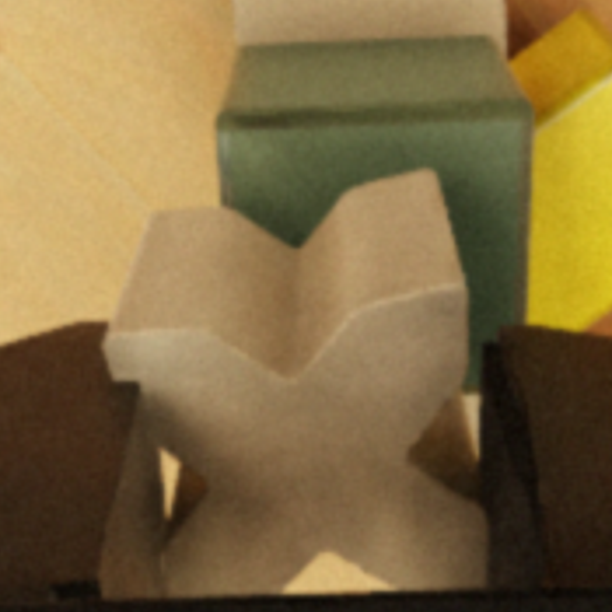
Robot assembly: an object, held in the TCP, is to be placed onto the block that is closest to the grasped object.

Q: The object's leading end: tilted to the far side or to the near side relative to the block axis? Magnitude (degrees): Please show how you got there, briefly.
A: Leading end at (311, 321)
20 mm back along its center line: (310, 438)
If it were straight, that would be at (312, 439)
The difference has a component of 0.8 px to the near side
At about 11.91 px/mm, that's 0.8 / 11.91 = 0.1 mm
Its back end leans asin(0.1 / 20) = 0° that way
Answer: 0°

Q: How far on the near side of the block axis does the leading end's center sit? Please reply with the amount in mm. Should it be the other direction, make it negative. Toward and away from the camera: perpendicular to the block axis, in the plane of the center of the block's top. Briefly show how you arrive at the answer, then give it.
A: Leading end at (311, 321), block at (377, 263)
Gap along the axis ≈ 9.8 mm
Pushed straight on, it lands at (311, 277)
Its miss has a component of 9.6 px to the far side
Scale that way ≈ 9.8 px/mm
Offset = 9.6 / 9.8 = 1.0 mm
Answer: -1.0

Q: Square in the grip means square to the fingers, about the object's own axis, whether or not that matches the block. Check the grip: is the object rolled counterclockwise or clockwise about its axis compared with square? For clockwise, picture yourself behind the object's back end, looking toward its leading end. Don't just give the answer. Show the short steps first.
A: Across its leading end, its midline runs from (174, 340) to (452, 302)
Square in the fingers, that would run from (171, 325) to (452, 318)
So it's rolled about 7° counterclockwise
Answer: Counterclockwise

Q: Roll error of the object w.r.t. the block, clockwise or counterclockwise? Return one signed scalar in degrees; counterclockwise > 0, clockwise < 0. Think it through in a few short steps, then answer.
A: Across its leading end, its midline runs from (174, 340) to (452, 302)
Matched to the block, that would run from (171, 326) to (452, 317)
So it's rolled about 7° counterclockwise
Answer: 7

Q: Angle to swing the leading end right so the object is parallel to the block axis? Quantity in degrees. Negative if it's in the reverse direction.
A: 0

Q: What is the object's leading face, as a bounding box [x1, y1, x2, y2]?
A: [144, 166, 467, 460]

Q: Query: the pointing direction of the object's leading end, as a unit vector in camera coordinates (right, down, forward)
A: [0.01, -0.42, 0.91]

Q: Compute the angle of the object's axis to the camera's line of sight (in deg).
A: 25°
